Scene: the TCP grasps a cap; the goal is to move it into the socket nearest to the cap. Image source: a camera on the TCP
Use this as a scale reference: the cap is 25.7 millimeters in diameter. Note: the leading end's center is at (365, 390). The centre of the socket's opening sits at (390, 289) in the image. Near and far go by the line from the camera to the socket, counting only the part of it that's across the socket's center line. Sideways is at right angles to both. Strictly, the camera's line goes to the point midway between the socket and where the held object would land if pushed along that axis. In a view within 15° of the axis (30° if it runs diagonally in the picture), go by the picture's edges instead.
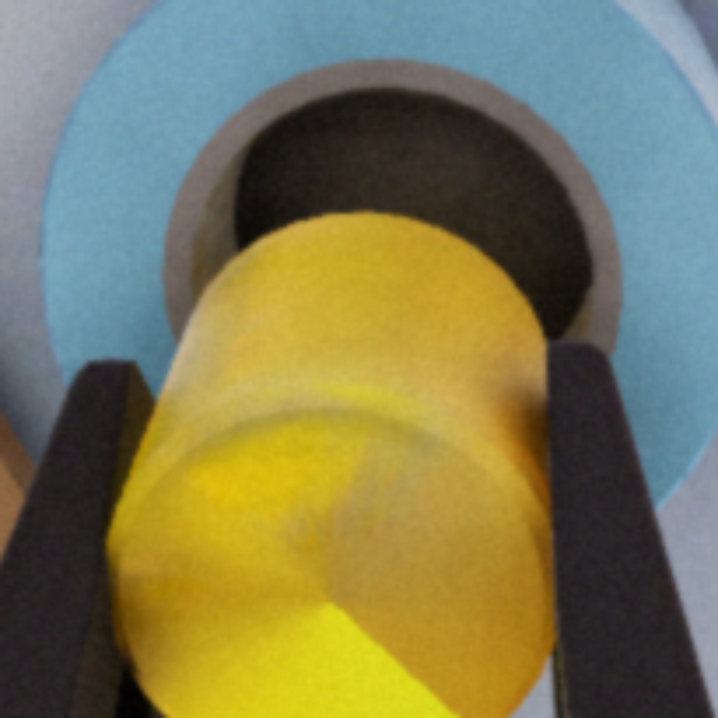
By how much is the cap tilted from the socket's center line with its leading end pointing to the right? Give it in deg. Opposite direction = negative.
-5

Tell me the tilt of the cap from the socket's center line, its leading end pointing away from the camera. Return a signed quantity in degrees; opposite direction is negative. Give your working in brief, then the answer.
If it were straight, the cap would be seen about 21° from end-on
It's seen about 24° from end-on
Its tail end leans 24 - 21 = 3° further from the camera, so its leading end points nearer to the camera
=> -3

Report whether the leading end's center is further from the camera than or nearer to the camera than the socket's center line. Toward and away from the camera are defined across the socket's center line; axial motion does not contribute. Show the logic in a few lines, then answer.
Leading end at (365, 390), socket at (390, 289)
Gap along the axis ≈ 2.6 mm
Pushed straight in, it lands at (370, 378)
Its miss has a component of 90.2 px further from the camera
Scale that way ≈ 13.59 px/mm
Offset = 90.2 / 13.59 = 6.6 mm
=> further

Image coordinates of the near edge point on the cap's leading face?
(433, 225)

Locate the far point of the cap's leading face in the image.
(302, 544)

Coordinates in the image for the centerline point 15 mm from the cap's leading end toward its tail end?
(349, 488)

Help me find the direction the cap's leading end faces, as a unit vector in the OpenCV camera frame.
[0.01, -0.41, 0.91]

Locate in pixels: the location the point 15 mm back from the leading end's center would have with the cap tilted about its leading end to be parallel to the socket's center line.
(333, 472)

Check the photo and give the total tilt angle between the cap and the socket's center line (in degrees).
6
